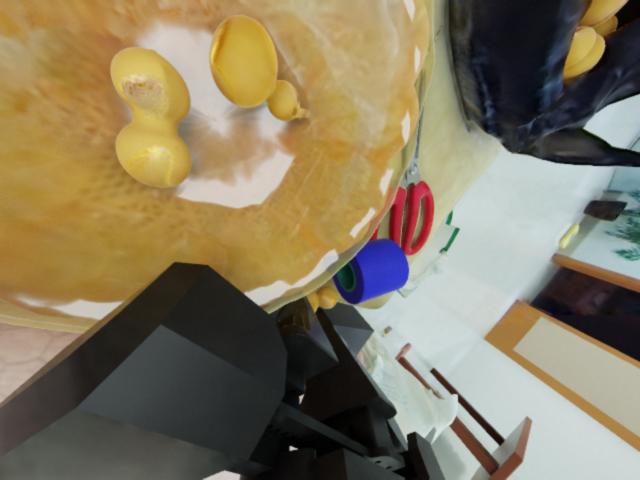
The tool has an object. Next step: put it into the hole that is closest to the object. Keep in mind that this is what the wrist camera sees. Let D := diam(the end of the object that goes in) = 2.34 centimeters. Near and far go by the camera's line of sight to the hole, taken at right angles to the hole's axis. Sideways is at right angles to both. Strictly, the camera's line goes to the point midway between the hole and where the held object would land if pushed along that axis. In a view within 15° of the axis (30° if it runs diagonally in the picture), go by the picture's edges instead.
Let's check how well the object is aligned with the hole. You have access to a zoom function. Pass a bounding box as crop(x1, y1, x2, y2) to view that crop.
crop(290, 240, 390, 340)
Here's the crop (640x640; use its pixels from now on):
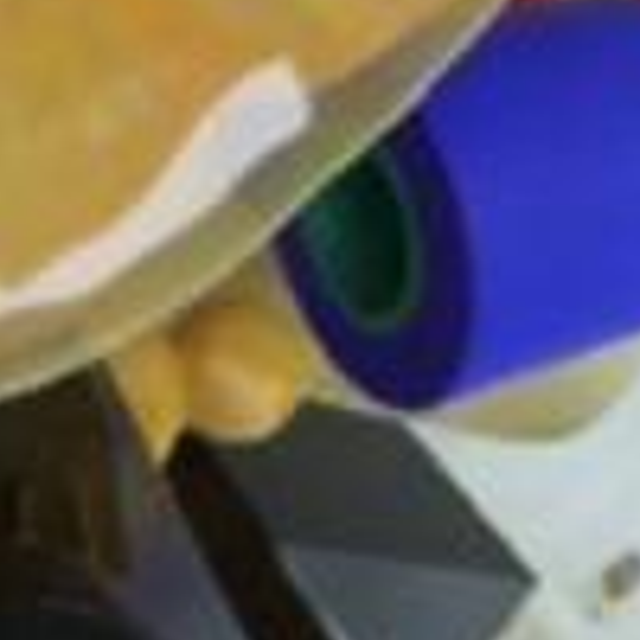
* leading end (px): [311, 351]
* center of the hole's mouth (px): [353, 224]
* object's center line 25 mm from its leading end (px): [129, 386]
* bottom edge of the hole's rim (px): [382, 315]
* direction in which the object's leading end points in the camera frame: [0.98, -0.14, 0.15]
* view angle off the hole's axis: 60 deg
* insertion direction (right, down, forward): [0.90, -0.15, 0.42]
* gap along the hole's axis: 10.2 mm
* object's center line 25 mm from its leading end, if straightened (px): [142, 404]
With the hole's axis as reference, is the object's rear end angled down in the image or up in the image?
up
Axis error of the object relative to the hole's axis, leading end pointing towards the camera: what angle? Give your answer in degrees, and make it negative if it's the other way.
15
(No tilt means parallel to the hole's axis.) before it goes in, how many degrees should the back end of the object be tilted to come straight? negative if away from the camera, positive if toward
+15°
